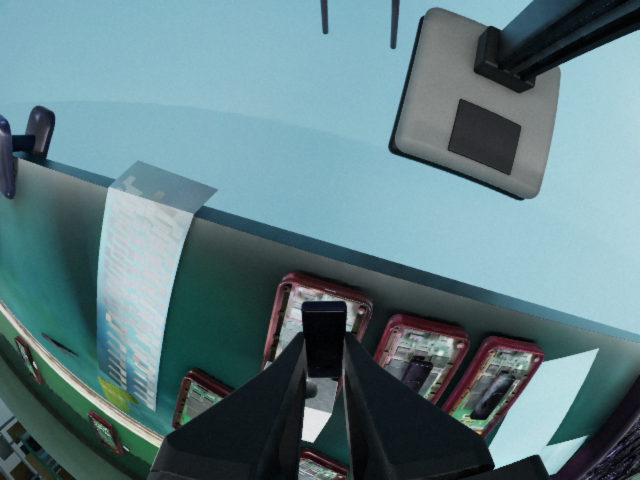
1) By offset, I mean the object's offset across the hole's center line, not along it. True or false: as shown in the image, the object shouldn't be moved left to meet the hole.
False
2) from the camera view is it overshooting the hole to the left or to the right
to the right
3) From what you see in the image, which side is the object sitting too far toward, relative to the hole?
The right
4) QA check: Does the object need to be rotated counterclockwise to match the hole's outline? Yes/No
No
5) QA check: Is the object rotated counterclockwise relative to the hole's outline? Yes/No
Yes
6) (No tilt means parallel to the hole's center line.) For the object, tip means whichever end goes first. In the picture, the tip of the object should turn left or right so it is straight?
left
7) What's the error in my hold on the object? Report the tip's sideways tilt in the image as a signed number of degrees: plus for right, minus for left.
12°
